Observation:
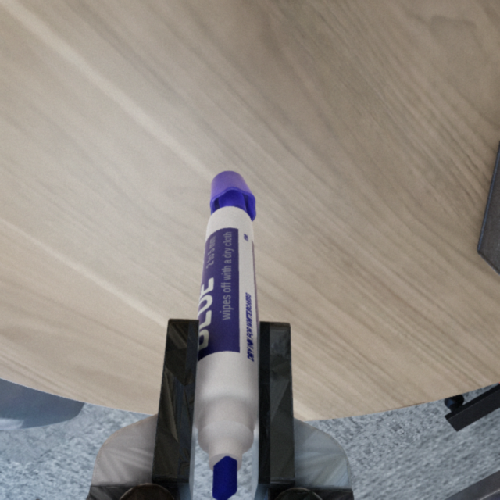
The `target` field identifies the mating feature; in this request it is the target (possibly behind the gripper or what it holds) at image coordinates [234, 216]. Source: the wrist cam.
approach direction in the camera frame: [-0.13, -0.51, 0.85]
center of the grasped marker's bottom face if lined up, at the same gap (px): [236, 225]
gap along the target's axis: 7.4 mm
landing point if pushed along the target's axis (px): [228, 217]
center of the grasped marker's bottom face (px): [230, 226]
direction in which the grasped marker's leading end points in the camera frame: [-0.02, -0.51, 0.86]
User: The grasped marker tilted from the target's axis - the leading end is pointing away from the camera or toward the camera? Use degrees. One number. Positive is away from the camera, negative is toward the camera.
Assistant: 1.6
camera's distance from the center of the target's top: 20.1 cm
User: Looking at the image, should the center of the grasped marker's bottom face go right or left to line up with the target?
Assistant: right
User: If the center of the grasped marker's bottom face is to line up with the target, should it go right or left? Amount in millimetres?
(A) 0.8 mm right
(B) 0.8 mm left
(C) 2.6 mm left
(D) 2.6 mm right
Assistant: D
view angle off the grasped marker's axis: 27.7 degrees
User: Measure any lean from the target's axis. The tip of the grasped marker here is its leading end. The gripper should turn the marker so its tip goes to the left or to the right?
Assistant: So the tip goes to the left.
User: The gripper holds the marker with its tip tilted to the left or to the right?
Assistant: The tip is tilted to the right.
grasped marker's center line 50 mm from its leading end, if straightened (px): [245, 305]
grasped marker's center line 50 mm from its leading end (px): [228, 304]
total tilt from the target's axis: 5.9 degrees
